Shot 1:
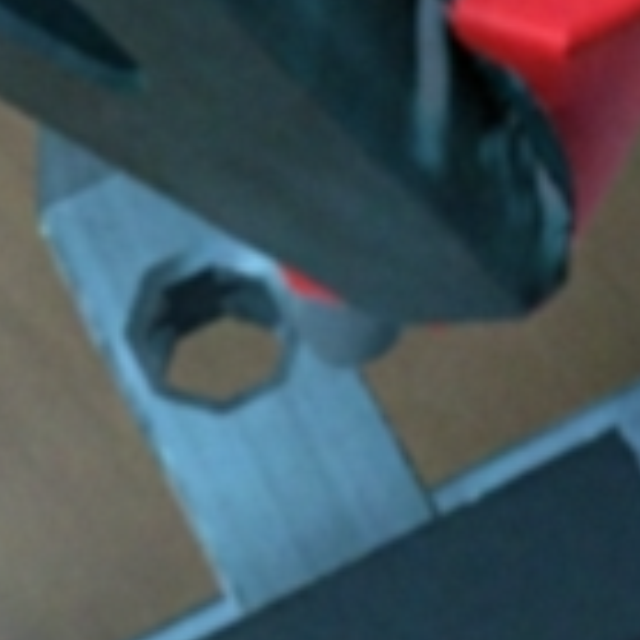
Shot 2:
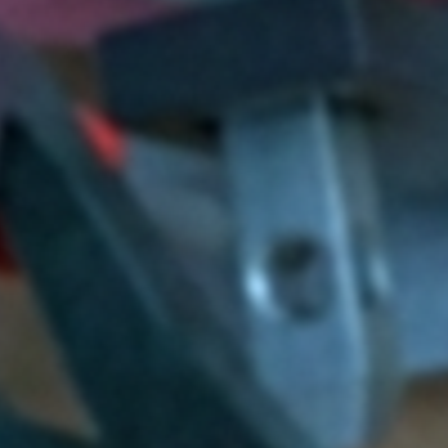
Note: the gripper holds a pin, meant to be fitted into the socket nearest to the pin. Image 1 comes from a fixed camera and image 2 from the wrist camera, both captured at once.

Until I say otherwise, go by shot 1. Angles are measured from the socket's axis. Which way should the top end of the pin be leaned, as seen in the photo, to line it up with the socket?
Left
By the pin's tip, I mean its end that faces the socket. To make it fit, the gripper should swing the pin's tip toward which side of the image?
Right
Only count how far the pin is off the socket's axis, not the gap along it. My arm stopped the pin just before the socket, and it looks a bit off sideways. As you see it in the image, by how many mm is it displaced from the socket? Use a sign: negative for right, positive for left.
-6 mm
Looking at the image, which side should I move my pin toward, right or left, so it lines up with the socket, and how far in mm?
Left, 6 mm
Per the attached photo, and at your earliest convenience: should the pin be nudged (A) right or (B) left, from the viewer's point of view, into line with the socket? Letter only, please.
B
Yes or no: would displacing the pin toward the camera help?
No
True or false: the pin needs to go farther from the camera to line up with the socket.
True
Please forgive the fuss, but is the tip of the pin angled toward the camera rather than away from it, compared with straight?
No
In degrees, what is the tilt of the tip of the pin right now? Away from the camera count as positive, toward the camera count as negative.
+2°
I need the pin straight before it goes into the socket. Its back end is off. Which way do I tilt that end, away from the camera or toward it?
Away from the camera.
